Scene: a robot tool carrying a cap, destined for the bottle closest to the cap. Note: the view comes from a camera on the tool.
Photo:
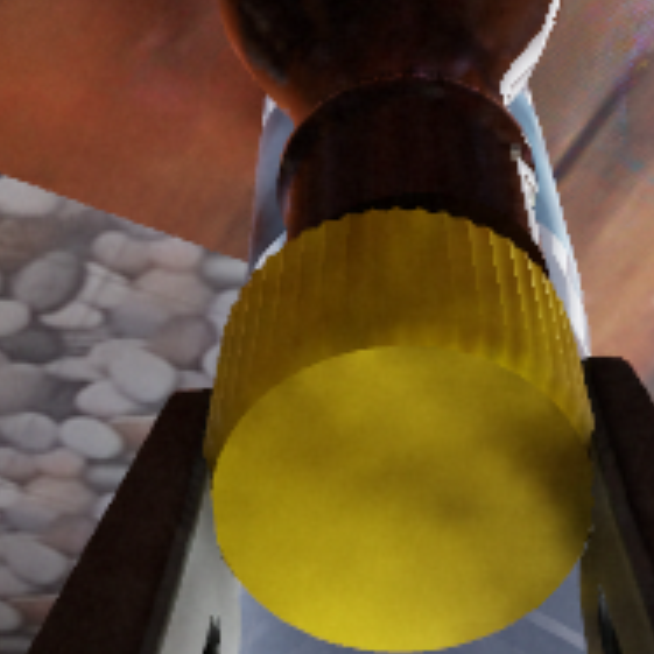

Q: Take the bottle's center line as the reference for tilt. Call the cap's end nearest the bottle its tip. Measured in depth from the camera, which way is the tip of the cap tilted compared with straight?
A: Away from the camera
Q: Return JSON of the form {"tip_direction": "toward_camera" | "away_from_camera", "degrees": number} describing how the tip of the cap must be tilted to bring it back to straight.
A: {"tip_direction": "toward_camera", "degrees": 9}
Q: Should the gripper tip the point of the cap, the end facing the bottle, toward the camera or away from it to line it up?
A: Toward the camera
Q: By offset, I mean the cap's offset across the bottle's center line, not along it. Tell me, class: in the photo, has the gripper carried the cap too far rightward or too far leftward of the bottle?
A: It has carried it too far leftward.
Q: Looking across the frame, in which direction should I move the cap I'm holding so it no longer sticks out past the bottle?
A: To the right.
